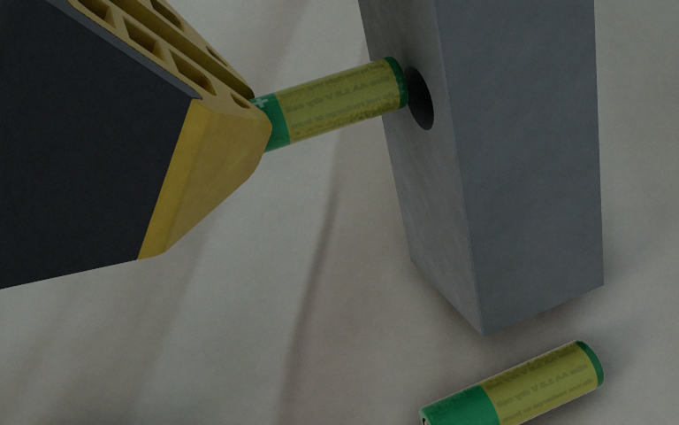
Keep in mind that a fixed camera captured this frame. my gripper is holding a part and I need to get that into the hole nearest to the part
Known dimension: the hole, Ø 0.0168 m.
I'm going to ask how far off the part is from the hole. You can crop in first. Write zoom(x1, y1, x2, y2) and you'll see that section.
zoom(210, 0, 450, 240)
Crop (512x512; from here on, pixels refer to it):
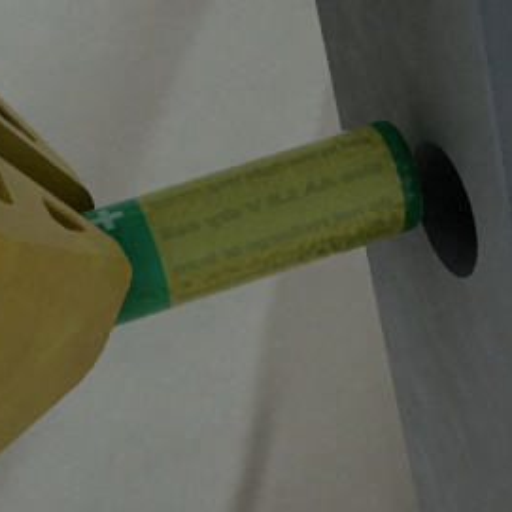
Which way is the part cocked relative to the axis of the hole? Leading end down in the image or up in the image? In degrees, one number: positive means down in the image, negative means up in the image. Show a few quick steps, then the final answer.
Leading end at [405, 172]
30 mm back along its center line: [169, 247]
If it were straight, that would be at [172, 250]
The difference has a component of 2.9 px up in the image
At about 8.72 px/mm, that's 2.9 / 8.72 = 0.3 mm
Its back end leans asin(0.3 / 30) = 1° that way, so its leading end points down in the image
Answer: 1
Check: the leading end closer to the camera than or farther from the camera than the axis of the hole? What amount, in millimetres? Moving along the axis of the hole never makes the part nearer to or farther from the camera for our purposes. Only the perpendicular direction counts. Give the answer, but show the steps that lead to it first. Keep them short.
Leading end at [405, 172], hole at [443, 210]
Gap along the axis ≈ 2.0 mm
Pushed straight in, it lands at [420, 167]
Its miss has a component of 9.7 px farther from the camera
Scale that way ≈ 3.04 px/mm
Offset = 9.7 / 3.04 = 3.2 mm
Answer: farther, 3.2 mm
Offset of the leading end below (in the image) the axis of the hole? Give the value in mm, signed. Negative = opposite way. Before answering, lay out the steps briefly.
Leading end at [405, 172], hole at [443, 210]
Gap along the axis ≈ 2.0 mm
Pushed straight in, it lands at [420, 167]
Its miss has a component of 47.7 px up in the image
Scale that way ≈ 8.44 px/mm
Offset = 47.7 / 8.44 = 5.7 mm
Answer: -5.7
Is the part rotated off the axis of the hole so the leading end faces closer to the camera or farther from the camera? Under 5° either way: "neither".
neither
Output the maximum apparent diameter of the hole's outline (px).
143 px
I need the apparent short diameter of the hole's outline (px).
52 px
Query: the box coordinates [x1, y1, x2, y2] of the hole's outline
[412, 140, 477, 277]
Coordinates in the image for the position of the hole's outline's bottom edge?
[464, 278]
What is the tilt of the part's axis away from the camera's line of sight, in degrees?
72°
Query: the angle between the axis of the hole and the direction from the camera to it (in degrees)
69°
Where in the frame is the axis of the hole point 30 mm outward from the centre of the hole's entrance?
[209, 289]
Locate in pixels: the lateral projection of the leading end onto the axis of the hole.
[428, 215]
